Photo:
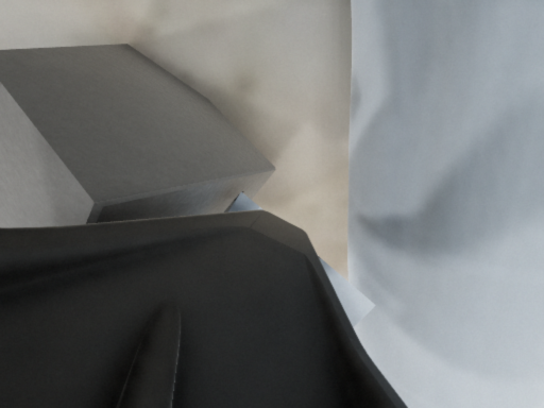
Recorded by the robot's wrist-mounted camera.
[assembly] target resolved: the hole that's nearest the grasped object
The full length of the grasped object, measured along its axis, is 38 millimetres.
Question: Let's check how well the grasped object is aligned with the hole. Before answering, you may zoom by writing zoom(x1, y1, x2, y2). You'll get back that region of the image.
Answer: zoom(130, 140, 260, 270)
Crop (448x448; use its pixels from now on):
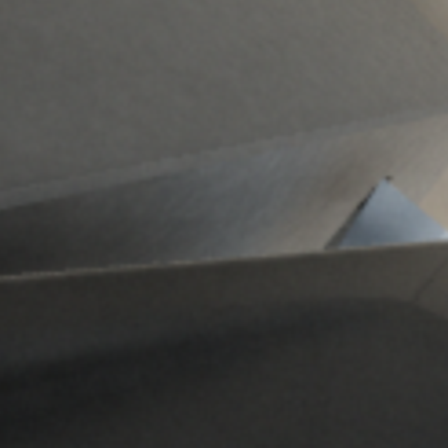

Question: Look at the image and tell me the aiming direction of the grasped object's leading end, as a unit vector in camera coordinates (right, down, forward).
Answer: [-0.73, -0.67, 0.08]

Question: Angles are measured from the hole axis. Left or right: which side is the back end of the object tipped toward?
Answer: Right

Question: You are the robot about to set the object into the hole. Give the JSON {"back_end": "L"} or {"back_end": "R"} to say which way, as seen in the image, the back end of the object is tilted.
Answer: {"back_end": "R"}

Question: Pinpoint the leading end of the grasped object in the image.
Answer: (311, 274)

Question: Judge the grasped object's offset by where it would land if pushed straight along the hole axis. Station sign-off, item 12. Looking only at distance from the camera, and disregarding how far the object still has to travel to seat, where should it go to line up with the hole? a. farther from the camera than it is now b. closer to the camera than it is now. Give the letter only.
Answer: a

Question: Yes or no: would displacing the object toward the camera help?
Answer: No

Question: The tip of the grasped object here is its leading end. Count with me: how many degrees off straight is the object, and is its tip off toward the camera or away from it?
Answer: 5 degrees, toward the camera.

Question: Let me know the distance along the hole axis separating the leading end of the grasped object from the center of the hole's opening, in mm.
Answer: 2.5 mm

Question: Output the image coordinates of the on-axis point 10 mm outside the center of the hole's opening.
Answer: (403, 362)

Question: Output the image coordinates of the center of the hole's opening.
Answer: (317, 264)

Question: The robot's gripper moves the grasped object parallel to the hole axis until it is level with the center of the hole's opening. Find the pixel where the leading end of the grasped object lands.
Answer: (287, 247)
